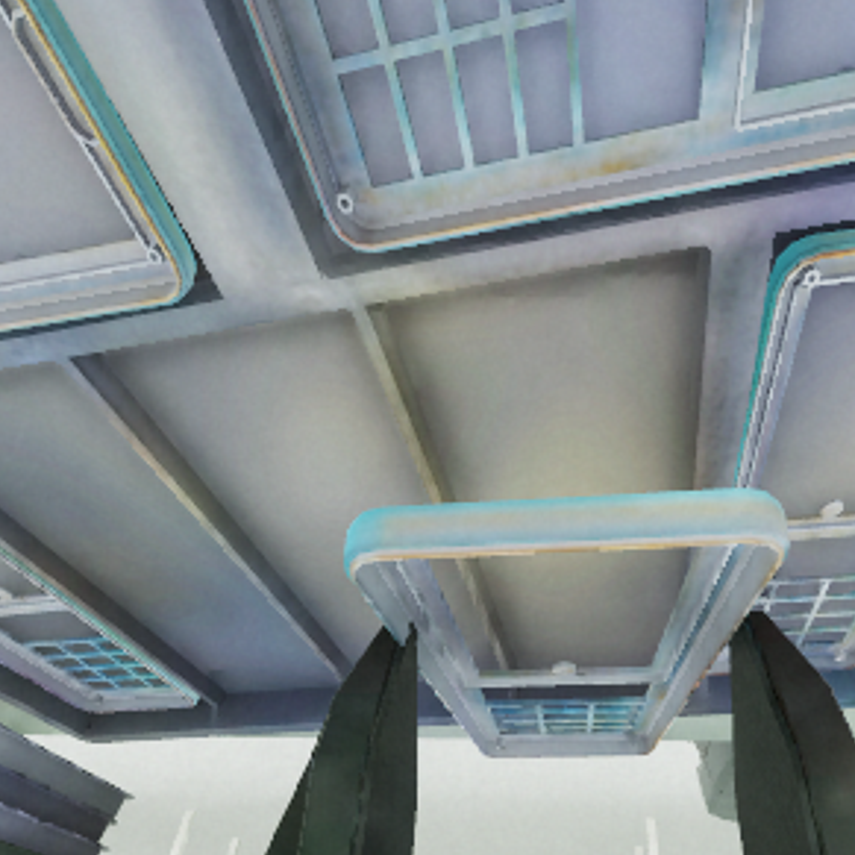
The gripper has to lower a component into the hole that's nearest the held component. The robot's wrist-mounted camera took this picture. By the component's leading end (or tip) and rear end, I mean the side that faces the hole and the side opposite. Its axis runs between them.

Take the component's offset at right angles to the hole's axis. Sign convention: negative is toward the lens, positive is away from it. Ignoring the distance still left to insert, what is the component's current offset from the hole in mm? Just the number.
-5.6
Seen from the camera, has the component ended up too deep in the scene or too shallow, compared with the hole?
Too shallow
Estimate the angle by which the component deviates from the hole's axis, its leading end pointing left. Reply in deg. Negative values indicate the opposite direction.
1
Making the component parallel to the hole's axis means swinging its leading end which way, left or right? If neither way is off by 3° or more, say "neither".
neither
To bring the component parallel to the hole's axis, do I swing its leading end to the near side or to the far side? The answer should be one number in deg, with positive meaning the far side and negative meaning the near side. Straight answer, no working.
13
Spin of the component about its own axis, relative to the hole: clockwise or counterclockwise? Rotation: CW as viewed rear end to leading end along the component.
Clockwise
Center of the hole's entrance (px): (575, 560)
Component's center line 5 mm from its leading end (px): (564, 689)
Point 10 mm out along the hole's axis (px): (576, 588)
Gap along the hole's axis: 38.2 mm
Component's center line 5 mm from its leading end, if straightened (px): (563, 687)
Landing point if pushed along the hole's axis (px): (562, 545)
